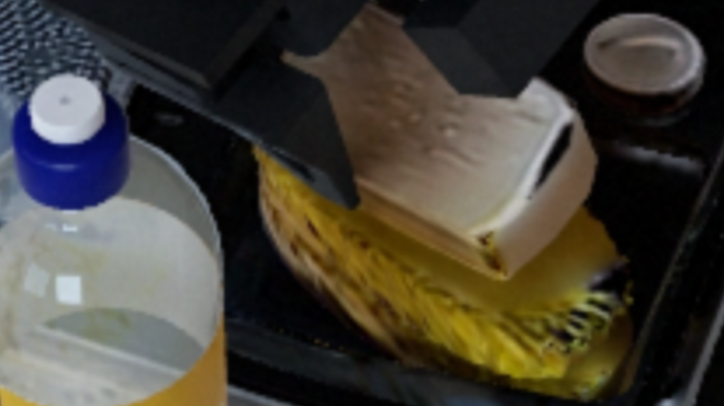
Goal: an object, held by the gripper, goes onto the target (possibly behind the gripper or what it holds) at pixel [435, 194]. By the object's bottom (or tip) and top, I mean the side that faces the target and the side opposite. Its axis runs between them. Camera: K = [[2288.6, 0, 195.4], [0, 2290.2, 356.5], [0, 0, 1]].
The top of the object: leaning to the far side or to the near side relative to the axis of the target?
near side
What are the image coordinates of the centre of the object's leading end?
[437, 160]
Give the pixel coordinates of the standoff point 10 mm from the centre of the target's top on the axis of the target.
[436, 172]
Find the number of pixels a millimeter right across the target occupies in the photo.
3.5
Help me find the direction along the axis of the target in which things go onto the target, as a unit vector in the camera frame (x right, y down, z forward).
[0.05, 0.57, 0.82]
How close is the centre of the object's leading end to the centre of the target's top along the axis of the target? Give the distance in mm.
16.8 mm
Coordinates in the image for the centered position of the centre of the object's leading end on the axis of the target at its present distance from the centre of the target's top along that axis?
[437, 156]
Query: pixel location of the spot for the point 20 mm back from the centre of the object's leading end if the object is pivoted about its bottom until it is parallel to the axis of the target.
[440, 112]
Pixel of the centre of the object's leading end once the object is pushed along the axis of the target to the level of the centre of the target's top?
[435, 198]
